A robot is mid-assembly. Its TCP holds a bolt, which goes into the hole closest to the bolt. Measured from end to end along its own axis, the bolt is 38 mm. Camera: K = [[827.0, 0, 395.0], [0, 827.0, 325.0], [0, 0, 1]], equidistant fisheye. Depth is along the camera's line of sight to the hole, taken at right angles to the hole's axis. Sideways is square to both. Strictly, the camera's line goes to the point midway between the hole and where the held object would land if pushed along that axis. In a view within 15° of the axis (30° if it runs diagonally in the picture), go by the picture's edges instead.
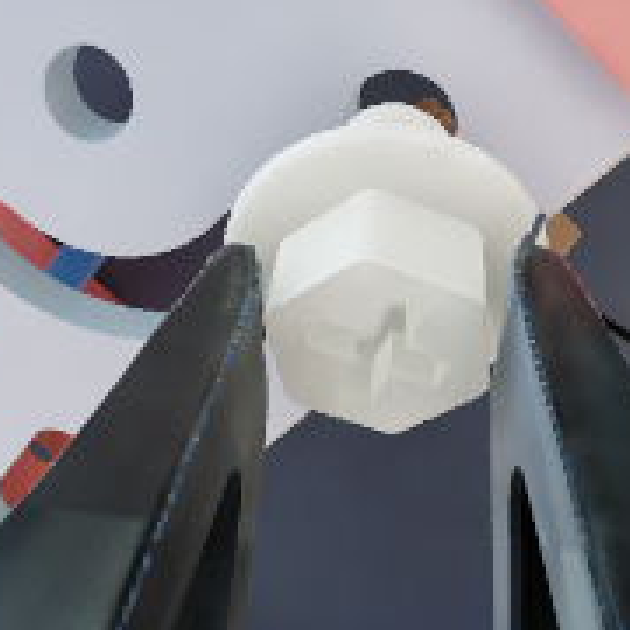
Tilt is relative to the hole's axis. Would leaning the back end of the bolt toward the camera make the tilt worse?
No
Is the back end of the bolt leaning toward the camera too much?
No
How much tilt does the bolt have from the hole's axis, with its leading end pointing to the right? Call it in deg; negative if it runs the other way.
-12
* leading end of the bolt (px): [392, 143]
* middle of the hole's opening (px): [400, 125]
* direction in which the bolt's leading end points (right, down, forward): [0.04, -0.67, 0.74]
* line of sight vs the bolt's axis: 30°
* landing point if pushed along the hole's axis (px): [401, 128]
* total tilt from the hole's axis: 13°
